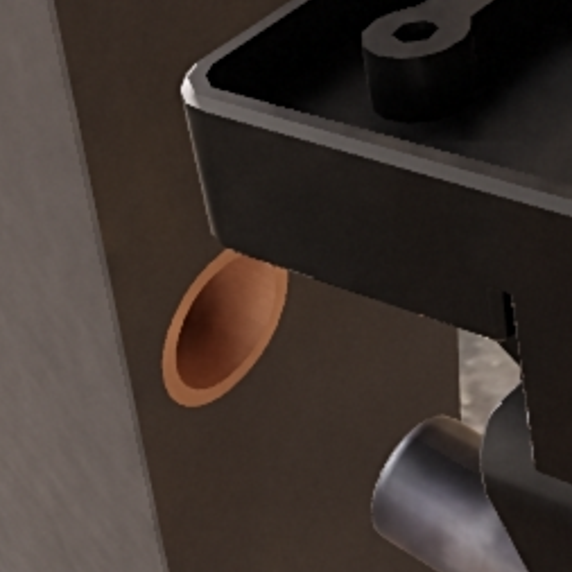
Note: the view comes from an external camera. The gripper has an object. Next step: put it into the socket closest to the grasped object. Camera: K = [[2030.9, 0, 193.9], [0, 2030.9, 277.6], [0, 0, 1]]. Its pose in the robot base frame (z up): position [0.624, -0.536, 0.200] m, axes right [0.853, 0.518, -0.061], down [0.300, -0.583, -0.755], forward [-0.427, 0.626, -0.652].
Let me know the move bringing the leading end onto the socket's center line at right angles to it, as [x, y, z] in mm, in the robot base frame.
[0.1, 0.5, 6.2]
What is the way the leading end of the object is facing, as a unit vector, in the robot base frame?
[-0.98, 0.18, 0.02]
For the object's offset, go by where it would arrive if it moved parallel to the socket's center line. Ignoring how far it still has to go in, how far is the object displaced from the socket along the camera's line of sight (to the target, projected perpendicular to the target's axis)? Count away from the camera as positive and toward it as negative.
+5 mm
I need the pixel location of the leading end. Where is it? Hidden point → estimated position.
(409, 472)
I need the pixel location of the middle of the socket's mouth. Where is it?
(226, 322)
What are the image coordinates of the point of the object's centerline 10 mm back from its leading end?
(491, 520)
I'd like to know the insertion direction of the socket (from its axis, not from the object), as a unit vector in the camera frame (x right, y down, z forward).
[-0.74, -0.40, 0.54]
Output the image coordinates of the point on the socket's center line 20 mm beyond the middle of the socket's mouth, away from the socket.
(376, 406)
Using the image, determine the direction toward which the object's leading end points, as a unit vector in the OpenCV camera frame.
[-0.75, -0.42, 0.52]
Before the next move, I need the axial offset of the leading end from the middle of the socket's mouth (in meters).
0.024 m
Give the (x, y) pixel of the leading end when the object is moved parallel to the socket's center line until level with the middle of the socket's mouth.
(226, 367)
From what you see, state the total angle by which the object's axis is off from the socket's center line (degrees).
1°
